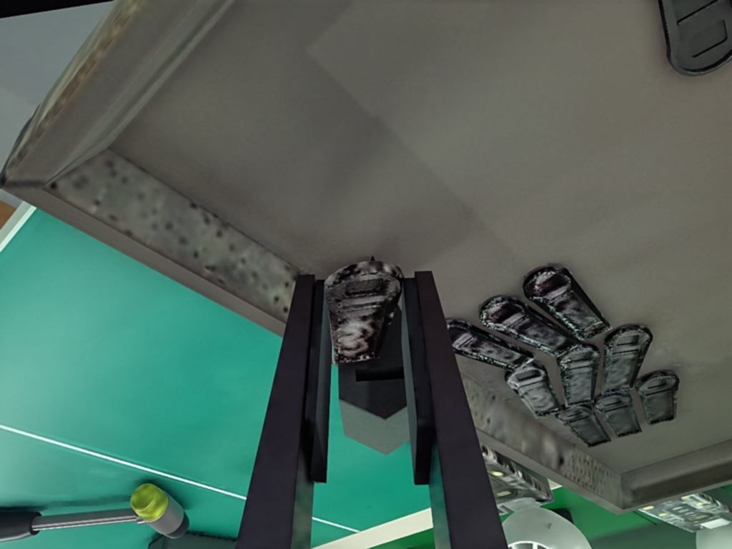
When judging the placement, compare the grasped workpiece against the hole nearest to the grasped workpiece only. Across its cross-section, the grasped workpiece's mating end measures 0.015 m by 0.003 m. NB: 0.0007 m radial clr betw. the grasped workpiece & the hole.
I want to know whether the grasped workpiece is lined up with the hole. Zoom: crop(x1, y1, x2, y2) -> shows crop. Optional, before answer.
crop(210, 180, 470, 440)
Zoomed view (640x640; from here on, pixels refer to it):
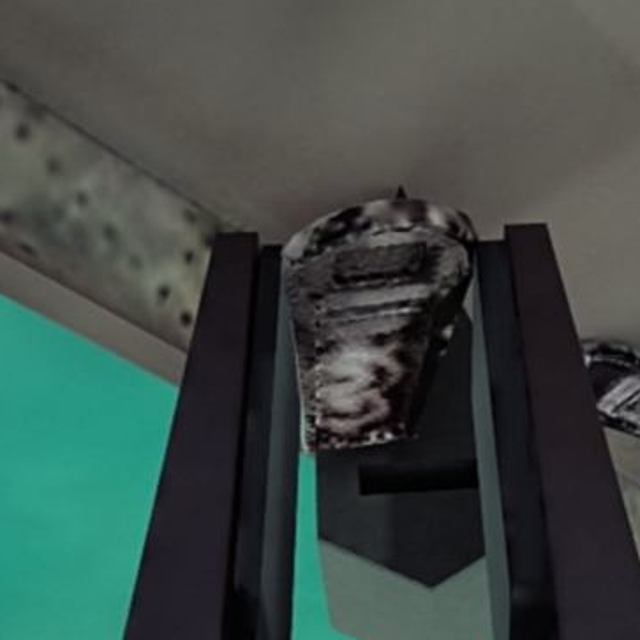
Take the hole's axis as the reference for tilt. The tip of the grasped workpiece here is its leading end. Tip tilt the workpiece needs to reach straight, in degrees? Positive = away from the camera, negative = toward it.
-12°
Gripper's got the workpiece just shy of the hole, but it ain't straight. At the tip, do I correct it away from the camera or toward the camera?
Toward
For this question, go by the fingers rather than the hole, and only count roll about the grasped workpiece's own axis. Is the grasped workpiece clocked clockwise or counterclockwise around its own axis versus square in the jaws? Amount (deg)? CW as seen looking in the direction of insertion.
9 deg counterclockwise
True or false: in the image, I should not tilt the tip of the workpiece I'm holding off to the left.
True
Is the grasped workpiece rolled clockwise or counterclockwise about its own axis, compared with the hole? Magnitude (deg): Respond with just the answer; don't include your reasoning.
8 deg counterclockwise
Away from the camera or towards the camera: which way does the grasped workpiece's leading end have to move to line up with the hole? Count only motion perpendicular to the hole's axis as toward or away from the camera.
Towards
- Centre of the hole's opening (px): [423, 476]
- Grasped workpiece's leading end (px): [359, 435]
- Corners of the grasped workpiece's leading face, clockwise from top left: [300, 433], [413, 416], [417, 437], [304, 455]
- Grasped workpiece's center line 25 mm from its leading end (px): [368, 354]
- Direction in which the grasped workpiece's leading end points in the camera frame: [-0.06, 0.50, 0.87]
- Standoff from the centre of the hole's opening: 2.1 mm
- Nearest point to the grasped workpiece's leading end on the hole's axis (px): [423, 467]
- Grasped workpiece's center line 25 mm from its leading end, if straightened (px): [347, 313]
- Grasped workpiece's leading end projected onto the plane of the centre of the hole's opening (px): [360, 444]
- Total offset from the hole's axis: 9.4 mm
